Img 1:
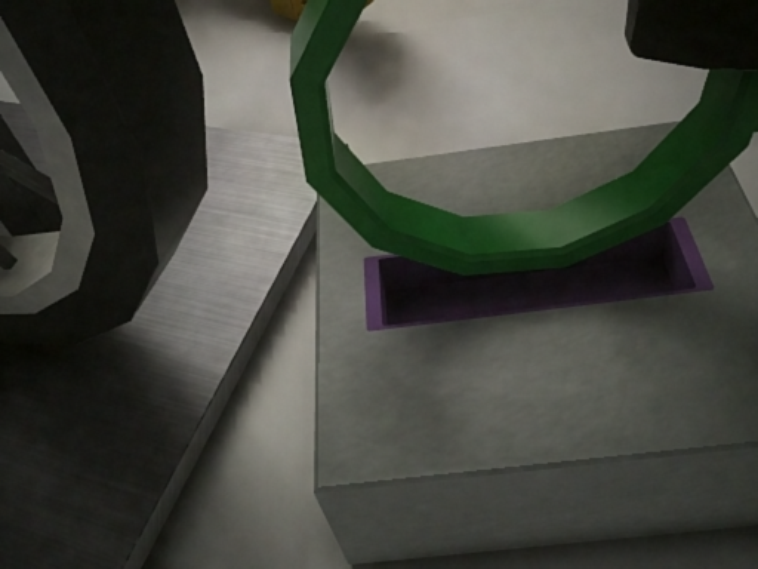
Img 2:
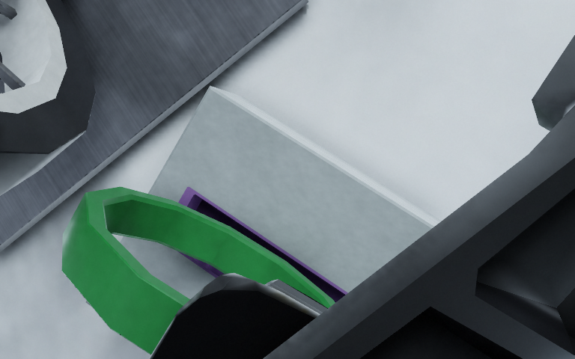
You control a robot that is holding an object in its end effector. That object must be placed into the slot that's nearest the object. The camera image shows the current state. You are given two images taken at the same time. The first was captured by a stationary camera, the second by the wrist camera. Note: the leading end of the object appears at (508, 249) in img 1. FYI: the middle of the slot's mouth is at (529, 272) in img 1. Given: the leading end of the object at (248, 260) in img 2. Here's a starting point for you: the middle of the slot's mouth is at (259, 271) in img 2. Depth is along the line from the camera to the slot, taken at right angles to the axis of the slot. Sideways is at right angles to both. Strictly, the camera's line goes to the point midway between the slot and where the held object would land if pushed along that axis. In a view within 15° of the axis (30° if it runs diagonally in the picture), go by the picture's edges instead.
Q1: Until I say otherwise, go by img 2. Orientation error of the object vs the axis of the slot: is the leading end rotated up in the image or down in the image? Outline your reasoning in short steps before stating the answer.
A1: Leading end at (248, 260)
10 mm back along its center line: (241, 267)
If it were straight, that would be at (238, 265)
The difference has a component of 2.5 px down in the image
At about 3.57 px/mm, that's 2.5 / 3.57 = 0.7 mm
Its tail end leans asin(0.7 / 10) = 4° that way, so its leading end points up in the image
Final answer: Up

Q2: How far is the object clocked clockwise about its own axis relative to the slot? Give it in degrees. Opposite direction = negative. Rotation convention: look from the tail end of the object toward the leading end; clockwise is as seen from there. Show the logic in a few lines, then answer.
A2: Across its leading end, its midline runs from (213, 238) to (284, 282)
Matched to the slot, that would run from (213, 238) to (283, 283)
So it's rolled about 1° counterclockwise
Final answer: -1

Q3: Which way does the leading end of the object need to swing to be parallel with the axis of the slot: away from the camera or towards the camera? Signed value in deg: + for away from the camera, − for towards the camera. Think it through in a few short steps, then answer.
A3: Leading end at (248, 260)
10 mm back along its center line: (241, 267)
If it were straight, that would be at (238, 265)
The difference has a component of 1.9 px towards the camera
At about 3.38 px/mm, that's 1.9 / 3.38 = 0.6 mm
Its tail end leans asin(0.6 / 10) = 3° that way, so its leading end points away from the camera
Final answer: -3

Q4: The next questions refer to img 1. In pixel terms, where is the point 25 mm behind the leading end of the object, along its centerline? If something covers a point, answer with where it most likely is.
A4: (520, 149)

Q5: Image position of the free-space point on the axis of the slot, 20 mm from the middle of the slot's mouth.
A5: (530, 201)

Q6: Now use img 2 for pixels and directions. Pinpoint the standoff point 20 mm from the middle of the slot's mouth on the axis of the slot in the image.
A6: (239, 282)

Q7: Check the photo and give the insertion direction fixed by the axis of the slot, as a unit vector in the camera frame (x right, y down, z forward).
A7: [0.23, -0.02, 0.97]

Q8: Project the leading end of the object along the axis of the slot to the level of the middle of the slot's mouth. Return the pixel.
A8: (253, 258)

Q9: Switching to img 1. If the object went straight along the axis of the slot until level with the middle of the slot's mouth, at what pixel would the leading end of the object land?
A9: (509, 266)

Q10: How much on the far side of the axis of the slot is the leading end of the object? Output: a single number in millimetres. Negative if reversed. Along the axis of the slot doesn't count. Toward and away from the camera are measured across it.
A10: 1.6

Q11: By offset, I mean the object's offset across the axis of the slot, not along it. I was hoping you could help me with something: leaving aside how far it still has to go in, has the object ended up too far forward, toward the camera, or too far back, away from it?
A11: back
